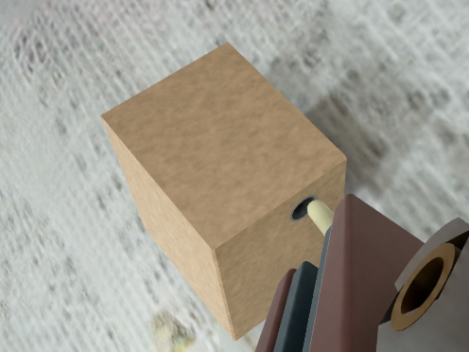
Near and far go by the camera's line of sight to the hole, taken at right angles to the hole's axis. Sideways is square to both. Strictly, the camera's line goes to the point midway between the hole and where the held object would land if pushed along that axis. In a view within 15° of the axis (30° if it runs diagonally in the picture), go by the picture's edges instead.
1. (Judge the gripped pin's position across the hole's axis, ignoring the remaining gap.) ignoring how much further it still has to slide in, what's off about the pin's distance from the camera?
it's too close

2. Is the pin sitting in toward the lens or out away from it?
in

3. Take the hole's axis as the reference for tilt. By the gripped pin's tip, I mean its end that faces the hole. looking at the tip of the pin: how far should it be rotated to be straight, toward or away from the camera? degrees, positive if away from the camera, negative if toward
-8°
